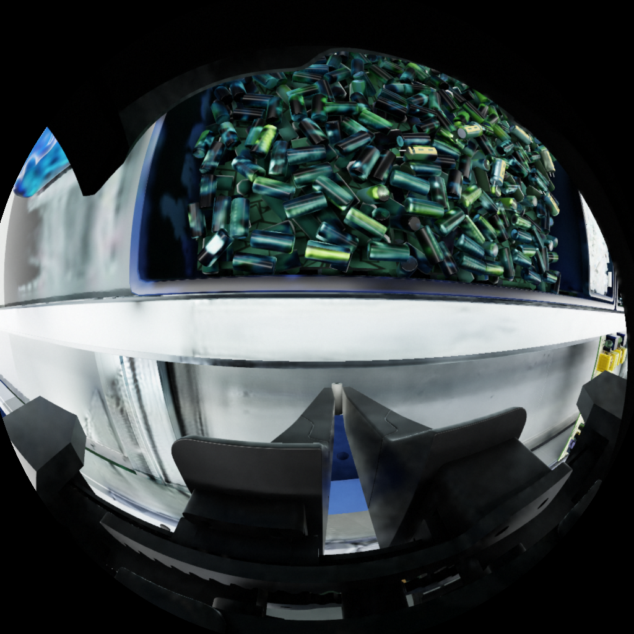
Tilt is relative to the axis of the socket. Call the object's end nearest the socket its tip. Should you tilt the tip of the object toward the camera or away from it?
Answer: away

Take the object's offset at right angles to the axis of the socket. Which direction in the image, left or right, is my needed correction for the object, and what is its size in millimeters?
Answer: Right, 2.7 mm
